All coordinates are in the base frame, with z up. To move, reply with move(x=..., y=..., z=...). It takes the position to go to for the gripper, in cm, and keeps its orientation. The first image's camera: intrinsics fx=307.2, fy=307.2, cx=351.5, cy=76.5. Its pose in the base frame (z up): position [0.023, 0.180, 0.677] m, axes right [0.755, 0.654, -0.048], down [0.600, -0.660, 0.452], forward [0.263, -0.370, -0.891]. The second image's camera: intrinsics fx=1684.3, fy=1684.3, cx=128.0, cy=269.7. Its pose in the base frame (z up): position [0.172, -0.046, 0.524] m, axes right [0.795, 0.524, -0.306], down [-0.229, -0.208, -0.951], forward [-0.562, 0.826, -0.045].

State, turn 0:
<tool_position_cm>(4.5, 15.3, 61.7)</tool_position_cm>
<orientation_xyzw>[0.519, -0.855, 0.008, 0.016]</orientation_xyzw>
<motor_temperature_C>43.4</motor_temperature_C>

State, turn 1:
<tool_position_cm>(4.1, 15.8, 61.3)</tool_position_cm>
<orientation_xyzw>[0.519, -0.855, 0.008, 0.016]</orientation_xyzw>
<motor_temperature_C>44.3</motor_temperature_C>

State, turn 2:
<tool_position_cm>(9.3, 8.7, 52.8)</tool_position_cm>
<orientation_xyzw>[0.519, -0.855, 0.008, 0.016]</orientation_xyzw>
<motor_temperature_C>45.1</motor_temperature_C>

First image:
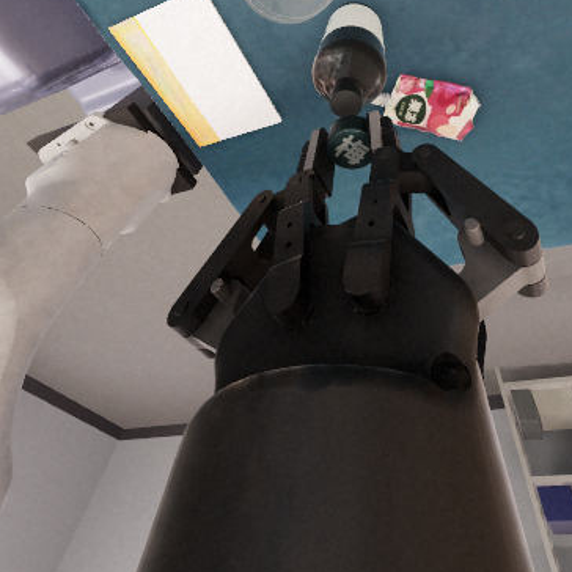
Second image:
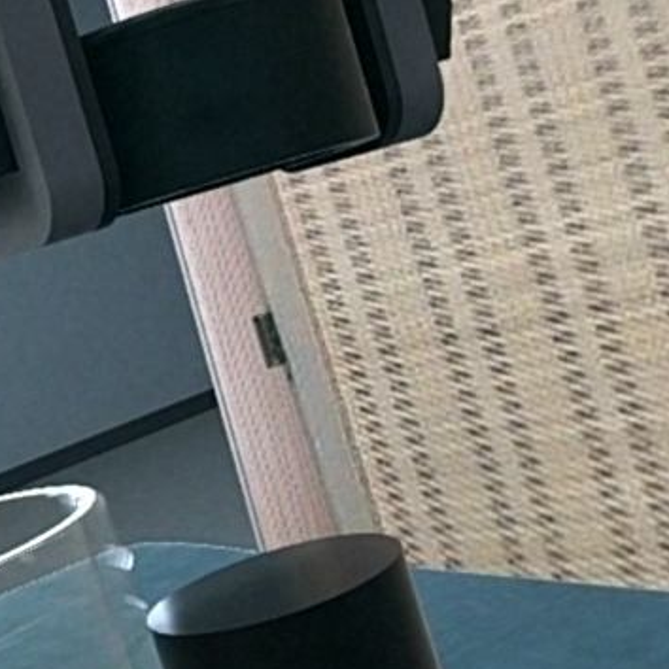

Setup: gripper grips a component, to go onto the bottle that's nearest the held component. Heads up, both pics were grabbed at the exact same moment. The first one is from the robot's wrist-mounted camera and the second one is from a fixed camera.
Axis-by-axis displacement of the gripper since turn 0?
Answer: (4.8, -6.6, -8.9)

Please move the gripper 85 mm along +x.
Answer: move(x=17.8, y=8.7, z=52.8)

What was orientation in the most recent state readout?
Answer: [0.519, -0.855, 0.008, 0.016]

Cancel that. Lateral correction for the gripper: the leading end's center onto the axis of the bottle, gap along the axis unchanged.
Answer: move(x=8.8, y=8.3, z=52.8)
